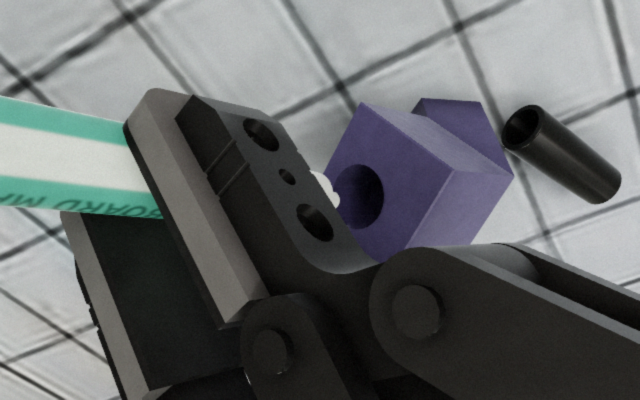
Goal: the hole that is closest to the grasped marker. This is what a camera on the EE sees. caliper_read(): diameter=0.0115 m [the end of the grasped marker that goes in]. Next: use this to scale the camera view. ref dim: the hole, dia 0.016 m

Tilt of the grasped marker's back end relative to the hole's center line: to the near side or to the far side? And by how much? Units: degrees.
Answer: 1° to the near side
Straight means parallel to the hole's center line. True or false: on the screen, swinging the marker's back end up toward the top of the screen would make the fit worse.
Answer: True
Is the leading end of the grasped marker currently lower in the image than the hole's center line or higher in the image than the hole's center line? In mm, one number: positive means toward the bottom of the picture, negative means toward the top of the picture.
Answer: 1
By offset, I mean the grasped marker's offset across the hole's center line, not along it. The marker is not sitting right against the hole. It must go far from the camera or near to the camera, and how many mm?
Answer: Far from the camera, by 4 mm.
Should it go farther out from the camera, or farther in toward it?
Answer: Farther out from the camera, 4 mm.
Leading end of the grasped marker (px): (338, 201)
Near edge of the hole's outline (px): (384, 197)
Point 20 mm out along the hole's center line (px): (302, 195)
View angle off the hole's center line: 37°
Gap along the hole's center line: 12 mm
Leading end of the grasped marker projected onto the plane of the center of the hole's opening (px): (368, 202)
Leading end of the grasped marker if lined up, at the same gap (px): (326, 195)
